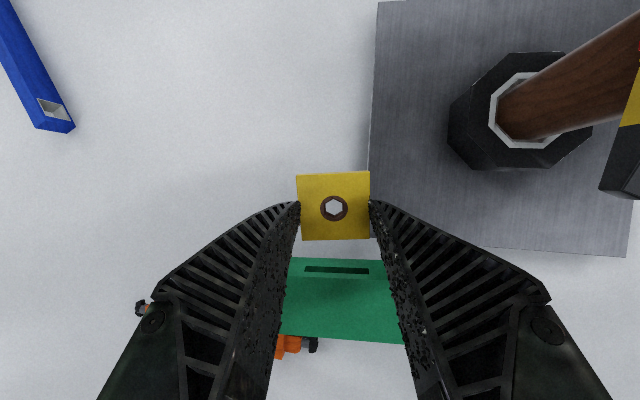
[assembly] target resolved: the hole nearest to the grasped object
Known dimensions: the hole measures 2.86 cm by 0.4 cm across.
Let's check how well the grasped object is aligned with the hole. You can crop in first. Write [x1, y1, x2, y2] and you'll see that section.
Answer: [260, 160, 410, 310]
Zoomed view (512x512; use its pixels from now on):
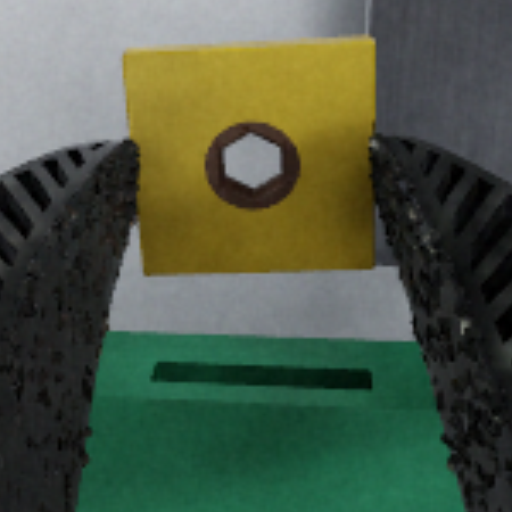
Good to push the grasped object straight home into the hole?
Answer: No. Swing the grasped object's tail end 3° to the near side, pivoting on its leading end. Turn it 5° clockwise, as seen from its tail end. Then guide it straight in.
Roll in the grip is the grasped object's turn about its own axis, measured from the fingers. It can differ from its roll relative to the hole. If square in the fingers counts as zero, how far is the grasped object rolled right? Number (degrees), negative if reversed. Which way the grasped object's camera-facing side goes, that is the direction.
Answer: +1
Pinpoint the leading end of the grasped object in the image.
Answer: [257, 267]
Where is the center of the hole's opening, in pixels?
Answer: [260, 375]
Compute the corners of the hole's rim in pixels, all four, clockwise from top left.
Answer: [155, 361], [370, 369], [372, 390], [150, 381]
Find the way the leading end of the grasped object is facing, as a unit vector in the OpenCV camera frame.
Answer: [0.06, 0.94, 0.33]
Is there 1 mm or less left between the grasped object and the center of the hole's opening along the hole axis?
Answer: No
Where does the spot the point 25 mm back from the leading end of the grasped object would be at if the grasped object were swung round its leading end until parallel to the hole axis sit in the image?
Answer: [249, 74]
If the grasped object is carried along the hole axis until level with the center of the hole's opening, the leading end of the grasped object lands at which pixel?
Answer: [262, 376]
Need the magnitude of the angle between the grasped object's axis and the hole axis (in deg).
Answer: 3°
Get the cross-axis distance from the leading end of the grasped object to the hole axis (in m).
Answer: 0.0003 m
